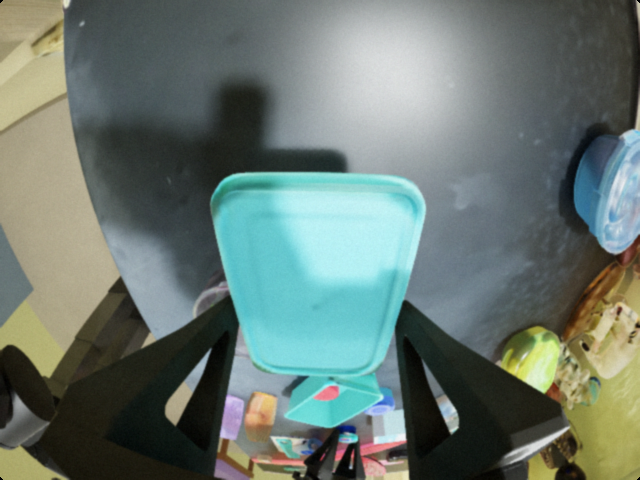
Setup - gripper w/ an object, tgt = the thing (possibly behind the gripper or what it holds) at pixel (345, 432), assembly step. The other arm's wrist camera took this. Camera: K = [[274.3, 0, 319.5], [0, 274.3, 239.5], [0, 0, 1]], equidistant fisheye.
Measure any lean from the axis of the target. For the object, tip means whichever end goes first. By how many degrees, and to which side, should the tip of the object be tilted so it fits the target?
8° to the left
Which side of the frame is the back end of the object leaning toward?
Left
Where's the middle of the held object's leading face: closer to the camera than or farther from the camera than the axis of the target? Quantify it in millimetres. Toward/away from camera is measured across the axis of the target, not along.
Can't tell exactly from this view: somewhere between 8 mm closer and 15 mm farther. A closer look or another angle would help.
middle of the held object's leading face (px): [346, 436]
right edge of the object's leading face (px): [358, 437]
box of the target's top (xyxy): [334, 429, 356, 435]
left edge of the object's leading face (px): [335, 435]
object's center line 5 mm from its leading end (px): [346, 439]
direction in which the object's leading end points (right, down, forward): [0.18, -0.47, 0.86]
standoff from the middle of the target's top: 7 mm
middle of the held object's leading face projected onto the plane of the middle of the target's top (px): [346, 432]
